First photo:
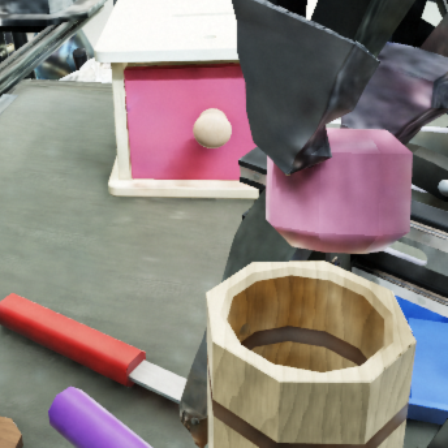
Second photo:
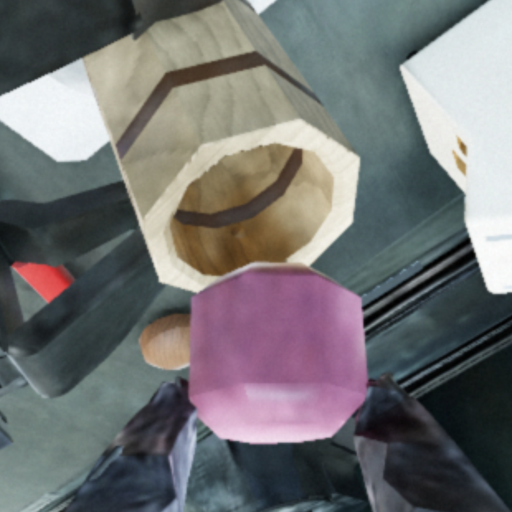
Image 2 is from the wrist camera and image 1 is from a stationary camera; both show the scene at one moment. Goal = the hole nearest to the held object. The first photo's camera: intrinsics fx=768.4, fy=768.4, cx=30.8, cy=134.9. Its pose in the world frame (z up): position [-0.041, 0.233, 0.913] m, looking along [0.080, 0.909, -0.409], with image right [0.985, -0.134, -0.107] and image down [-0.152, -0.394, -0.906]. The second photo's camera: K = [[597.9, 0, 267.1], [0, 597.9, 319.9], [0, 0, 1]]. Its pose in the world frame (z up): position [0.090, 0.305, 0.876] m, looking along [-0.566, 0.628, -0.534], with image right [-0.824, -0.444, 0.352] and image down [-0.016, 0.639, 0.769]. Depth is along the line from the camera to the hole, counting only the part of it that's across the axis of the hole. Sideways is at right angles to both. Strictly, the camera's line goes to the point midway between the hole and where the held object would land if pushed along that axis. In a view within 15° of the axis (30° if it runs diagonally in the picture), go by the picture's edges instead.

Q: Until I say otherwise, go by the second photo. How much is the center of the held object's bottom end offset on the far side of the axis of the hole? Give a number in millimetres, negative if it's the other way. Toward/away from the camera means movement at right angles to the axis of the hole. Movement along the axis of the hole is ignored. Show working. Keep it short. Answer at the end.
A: The second photo: leading end at x=273, y=286, hole at x=257, y=221
The first photo: leading end at x=333, y=245, hole at x=305, y=315
Let g be the gap along the axis, d the offset away from the second photo's camera, and s the offset to the right in the second photo
s ≈ -2.6 mm
In the second photo it looks 10.9 mm out along the axis: 0.75 g + 0.66 d + 0.01 s = 10.9
In the first photo it looks 5.0 mm across the axis (right is positive): -0.95 d - 0.3 s = 5.0
Solving: g = 18.5 mm, d = -4.4 mm
=> -4.4
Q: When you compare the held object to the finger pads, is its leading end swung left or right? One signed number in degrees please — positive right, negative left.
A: 0
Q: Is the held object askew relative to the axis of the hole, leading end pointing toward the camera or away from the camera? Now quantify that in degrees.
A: Toward, 8°
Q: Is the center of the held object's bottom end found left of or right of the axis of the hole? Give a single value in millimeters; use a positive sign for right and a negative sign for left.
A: -2.6
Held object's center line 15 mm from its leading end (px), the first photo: x=335, y=175
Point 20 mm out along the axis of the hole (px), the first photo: x=308, y=240
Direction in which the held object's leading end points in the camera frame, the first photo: [-0.02, 1.00, 0.03]
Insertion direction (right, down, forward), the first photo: [0.11, 0.91, 0.41]
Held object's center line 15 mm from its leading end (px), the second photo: x=276, y=371
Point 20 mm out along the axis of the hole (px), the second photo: x=297, y=299
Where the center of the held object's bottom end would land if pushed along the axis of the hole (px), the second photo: x=238, y=213
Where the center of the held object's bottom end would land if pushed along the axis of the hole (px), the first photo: x=329, y=315
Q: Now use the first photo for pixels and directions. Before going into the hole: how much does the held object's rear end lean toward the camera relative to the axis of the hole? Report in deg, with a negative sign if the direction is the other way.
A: -24
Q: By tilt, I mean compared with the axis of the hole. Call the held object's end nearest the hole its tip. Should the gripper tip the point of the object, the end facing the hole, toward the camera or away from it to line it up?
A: Away from it
